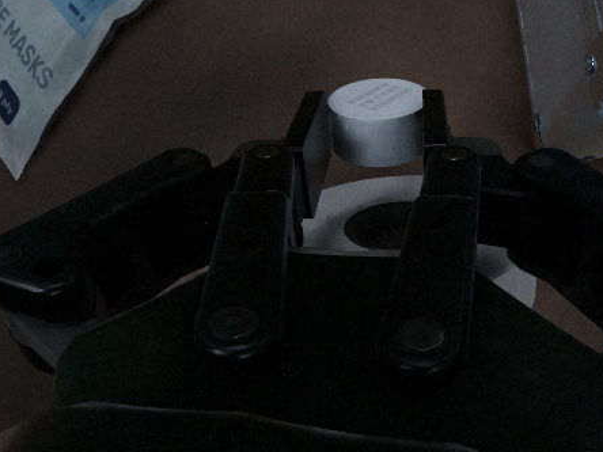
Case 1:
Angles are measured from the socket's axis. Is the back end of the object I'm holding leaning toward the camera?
Yes.
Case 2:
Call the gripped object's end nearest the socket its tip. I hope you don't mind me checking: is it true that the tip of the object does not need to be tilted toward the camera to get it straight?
No
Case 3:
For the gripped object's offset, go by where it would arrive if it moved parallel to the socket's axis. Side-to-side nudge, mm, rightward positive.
4.3 mm
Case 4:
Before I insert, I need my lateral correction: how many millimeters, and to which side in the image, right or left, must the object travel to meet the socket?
4.3 mm, right
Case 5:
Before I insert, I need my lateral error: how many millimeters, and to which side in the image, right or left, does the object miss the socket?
4.3 mm, left
